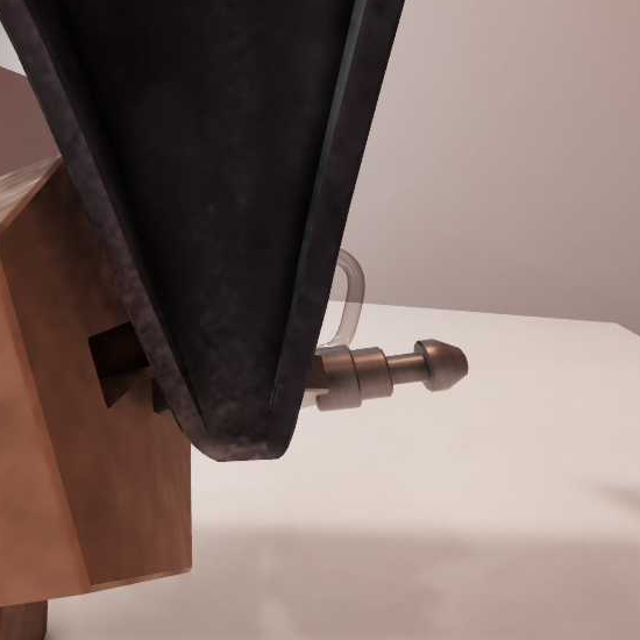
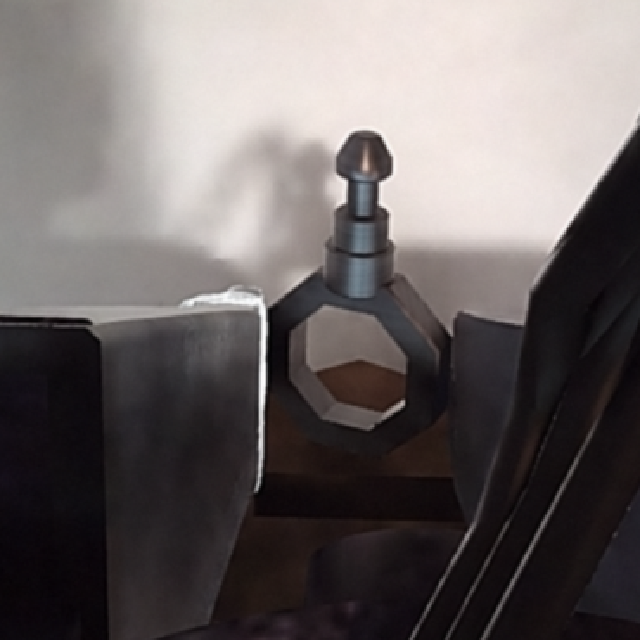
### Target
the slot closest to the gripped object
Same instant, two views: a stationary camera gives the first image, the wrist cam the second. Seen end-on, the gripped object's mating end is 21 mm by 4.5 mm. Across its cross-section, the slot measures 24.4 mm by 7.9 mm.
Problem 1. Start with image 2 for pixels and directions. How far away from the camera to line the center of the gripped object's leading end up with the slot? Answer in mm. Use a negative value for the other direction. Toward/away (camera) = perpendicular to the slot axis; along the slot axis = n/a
-7.2

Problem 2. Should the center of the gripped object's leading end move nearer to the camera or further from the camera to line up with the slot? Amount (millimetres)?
nearer, 7.2 mm

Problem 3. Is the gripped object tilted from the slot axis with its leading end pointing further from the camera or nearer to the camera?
nearer

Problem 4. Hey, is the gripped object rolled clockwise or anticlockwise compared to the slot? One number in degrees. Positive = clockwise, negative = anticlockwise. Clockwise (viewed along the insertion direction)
24.0

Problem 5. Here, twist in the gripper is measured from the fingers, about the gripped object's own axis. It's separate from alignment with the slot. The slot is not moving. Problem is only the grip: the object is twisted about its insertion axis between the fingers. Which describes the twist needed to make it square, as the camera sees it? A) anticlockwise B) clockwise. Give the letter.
A

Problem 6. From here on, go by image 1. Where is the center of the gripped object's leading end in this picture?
[161, 400]

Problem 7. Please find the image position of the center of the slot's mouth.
[129, 353]

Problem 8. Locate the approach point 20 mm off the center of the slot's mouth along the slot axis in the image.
[277, 312]

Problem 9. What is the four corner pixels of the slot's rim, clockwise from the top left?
[86, 338], [144, 315], [158, 363], [107, 409]

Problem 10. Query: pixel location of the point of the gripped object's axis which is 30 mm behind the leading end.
[402, 368]

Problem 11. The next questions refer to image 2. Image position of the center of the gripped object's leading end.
[351, 442]

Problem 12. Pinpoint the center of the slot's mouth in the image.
[362, 496]

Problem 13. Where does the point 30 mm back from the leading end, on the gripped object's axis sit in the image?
[362, 193]

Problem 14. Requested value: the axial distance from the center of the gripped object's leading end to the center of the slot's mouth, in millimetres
2.1 mm

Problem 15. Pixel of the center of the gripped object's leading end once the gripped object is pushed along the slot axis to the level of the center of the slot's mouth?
[350, 457]

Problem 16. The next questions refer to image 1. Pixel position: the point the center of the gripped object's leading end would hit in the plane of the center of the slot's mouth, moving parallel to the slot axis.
[147, 403]
